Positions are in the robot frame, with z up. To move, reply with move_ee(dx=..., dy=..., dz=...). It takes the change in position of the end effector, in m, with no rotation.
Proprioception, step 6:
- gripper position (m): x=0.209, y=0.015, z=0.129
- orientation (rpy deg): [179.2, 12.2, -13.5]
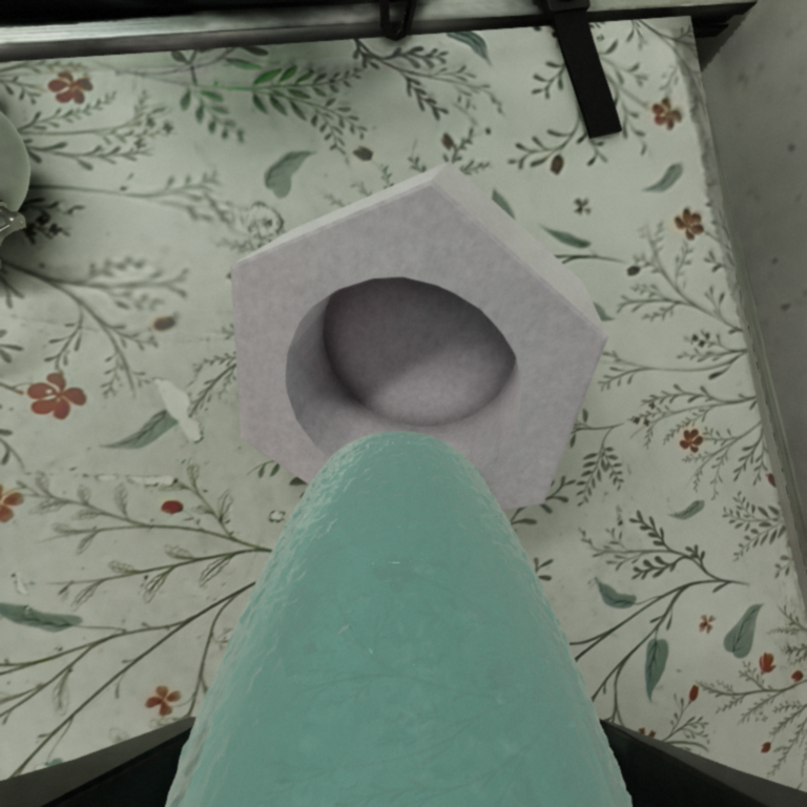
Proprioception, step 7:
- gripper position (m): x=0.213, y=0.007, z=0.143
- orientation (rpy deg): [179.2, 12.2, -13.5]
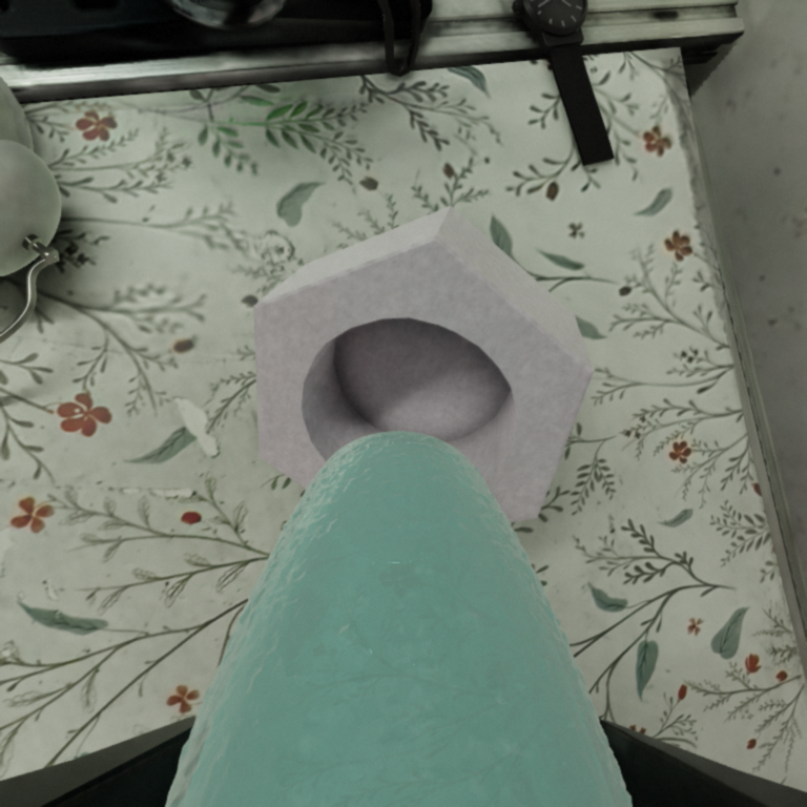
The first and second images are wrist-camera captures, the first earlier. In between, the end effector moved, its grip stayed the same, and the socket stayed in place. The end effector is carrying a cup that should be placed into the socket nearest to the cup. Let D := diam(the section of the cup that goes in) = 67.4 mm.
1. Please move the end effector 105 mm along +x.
move_ee(dx=0.105, dy=0.000, dz=0.000)
